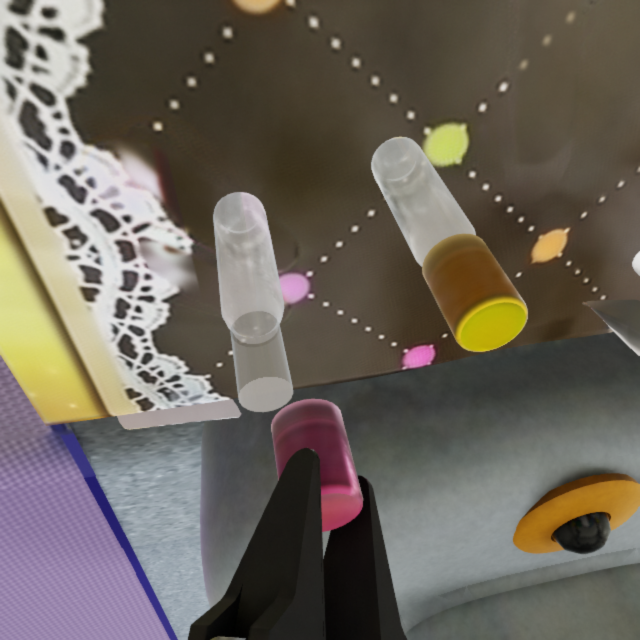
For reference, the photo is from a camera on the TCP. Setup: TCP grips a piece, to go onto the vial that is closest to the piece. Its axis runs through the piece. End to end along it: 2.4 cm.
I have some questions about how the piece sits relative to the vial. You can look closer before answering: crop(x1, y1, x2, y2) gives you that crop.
crop(190, 340, 410, 560)
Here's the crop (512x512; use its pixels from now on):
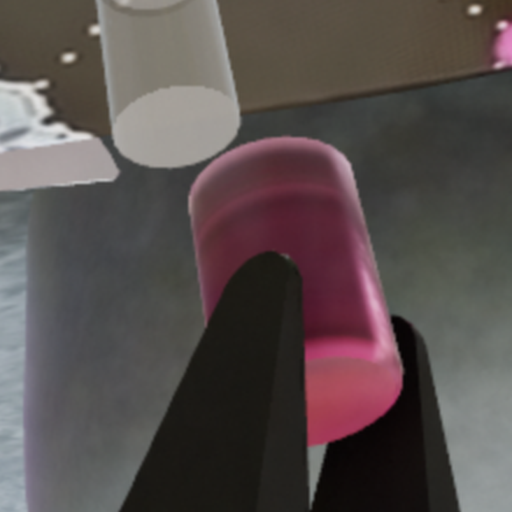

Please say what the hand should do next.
Swing the piece's back end 2.2 degrees away from the viewer, pivoting on its leading end. Move the piece 8.0 mm to the left and 9.1 mm toward the viewer. Then guide it straight on.
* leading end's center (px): (271, 191)
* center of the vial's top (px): (176, 127)
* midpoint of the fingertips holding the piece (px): (332, 281)
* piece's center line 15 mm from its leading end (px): (297, 320)
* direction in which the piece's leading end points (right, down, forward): [-0.18, -0.66, 0.73]
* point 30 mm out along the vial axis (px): (224, 415)
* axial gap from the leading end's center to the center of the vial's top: 3.2 mm
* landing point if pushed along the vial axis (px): (265, 166)
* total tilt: 2.3 degrees
